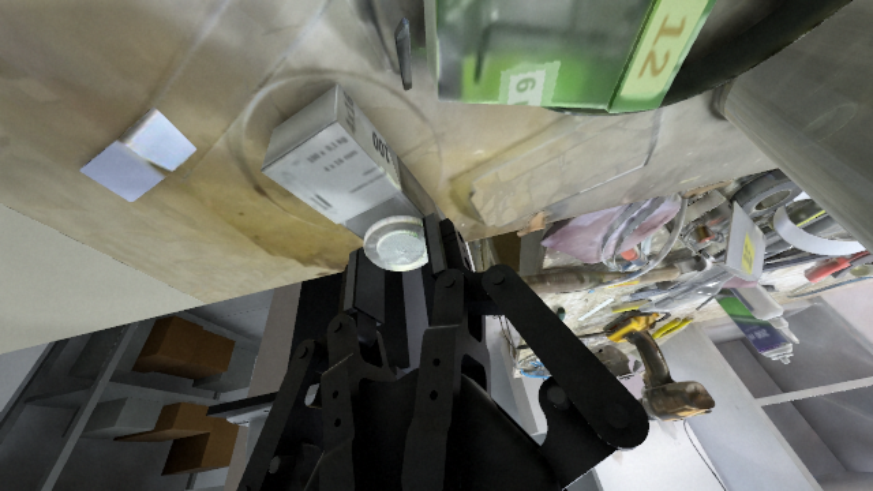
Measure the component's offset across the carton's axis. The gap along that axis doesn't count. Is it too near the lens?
Yes
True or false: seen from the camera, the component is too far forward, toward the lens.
True
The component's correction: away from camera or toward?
Away from the camera.
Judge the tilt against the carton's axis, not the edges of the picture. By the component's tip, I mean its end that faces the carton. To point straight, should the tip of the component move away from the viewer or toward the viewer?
toward
